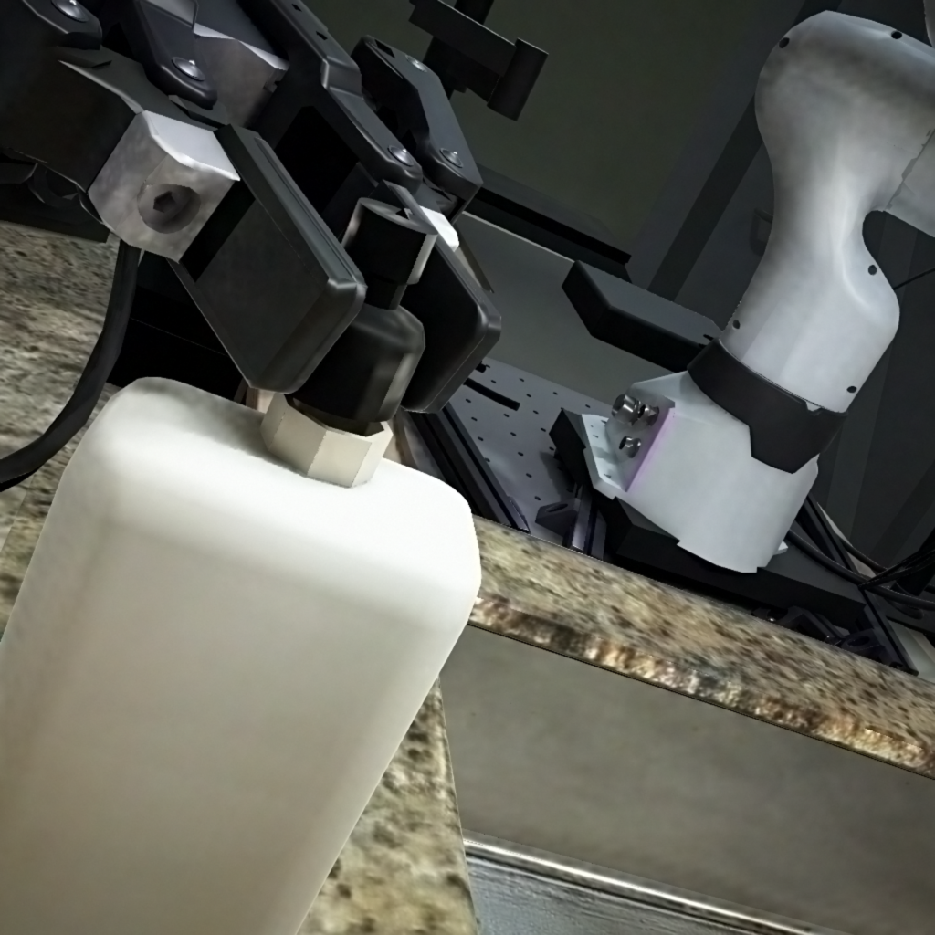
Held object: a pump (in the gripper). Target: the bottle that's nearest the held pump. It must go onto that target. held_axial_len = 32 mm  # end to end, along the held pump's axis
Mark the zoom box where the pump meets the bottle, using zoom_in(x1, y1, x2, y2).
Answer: zoom_in(110, 100, 530, 520)
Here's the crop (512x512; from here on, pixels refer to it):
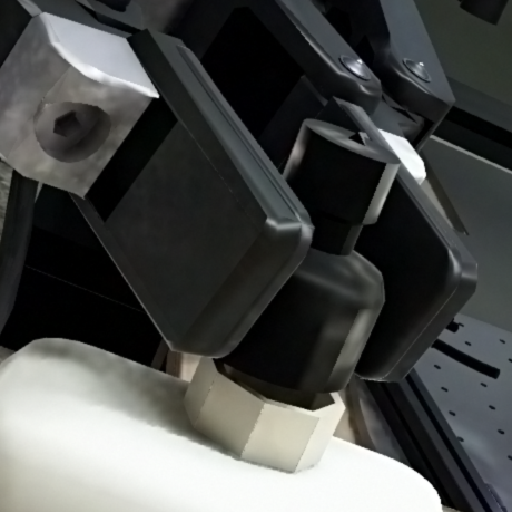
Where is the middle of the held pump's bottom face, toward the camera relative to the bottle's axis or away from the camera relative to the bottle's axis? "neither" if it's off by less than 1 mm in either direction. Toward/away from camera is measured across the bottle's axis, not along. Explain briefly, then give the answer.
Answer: Leading end at [265, 353], bottle at [276, 376]
Gap along the axis ≈ 1.8 mm
Pushed straight on, it lands at [260, 365]
Its miss has a component of 3.6 px away from the camera
Scale that way ≈ 2.73 px/mm
Offset = 3.6 / 2.73 = 1.3 mm
So: Away
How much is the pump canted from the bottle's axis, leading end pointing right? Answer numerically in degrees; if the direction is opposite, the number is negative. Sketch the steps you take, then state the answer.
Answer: Leading end at [265, 353]
30 mm back along its center line: [353, 144]
If it were straight, that would be at [358, 147]
The difference has a component of 5.9 px left
At about 8.11 px/mm, that's 5.9 / 8.11 = 0.7 mm
Its tail end leans asin(0.7 / 30) = 1° that way, so its leading end points right
So: 1
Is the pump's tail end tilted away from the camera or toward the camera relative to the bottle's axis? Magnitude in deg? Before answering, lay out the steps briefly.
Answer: If it were straight, the pump would be seen about 69° from end-on
It's seen about 70° from end-on
Its tail end leans 70 - 69 = 1° away from the camera, so its leading end points toward the camera
So: Away, 1 degree
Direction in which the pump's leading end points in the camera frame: [-0.41, 0.85, 0.35]
